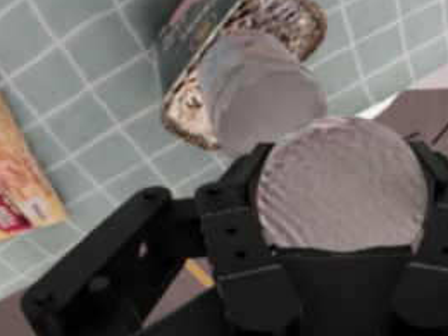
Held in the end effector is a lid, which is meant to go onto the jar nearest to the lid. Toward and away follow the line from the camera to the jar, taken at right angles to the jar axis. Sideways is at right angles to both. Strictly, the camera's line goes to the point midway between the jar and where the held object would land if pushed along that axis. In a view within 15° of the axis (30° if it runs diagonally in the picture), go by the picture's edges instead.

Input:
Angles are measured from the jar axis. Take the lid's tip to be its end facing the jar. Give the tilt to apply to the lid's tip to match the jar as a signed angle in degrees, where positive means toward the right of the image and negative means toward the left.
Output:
-18°

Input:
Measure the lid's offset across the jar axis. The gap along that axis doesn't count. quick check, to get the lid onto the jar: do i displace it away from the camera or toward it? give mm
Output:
toward the camera, 2.8 mm

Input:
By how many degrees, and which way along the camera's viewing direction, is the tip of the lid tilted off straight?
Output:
26° away from the camera

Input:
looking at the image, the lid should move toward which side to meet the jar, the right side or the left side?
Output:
the left side

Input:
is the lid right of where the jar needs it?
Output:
yes
